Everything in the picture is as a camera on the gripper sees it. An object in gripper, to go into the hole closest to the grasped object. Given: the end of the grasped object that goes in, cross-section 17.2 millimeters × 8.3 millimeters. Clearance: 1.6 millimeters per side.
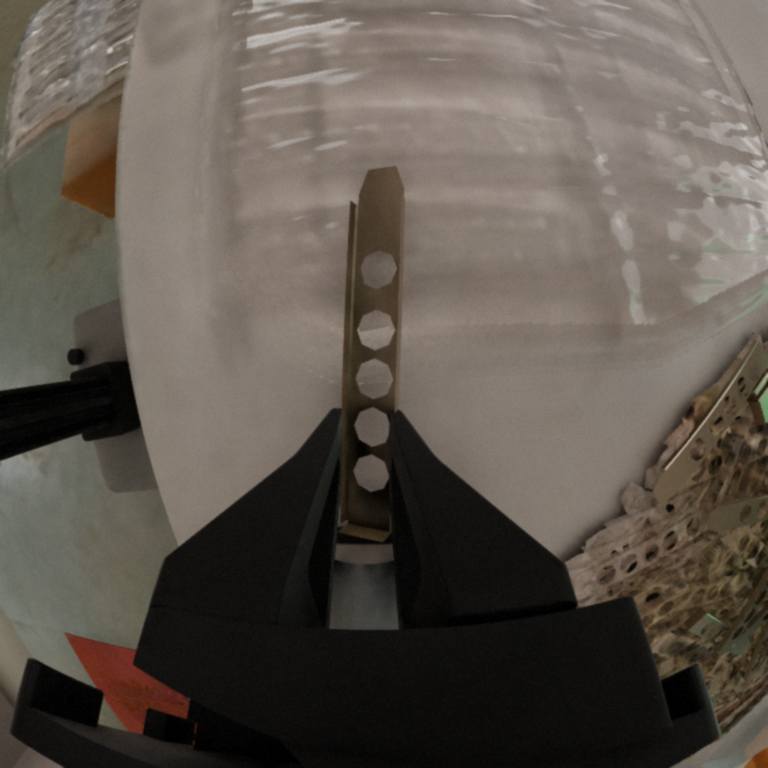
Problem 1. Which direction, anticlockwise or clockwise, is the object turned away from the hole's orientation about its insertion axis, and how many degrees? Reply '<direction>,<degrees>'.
clockwise,23

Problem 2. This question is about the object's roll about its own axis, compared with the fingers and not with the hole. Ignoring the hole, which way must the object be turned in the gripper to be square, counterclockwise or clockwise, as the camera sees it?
It must be turned counterclockwise in the gripper.
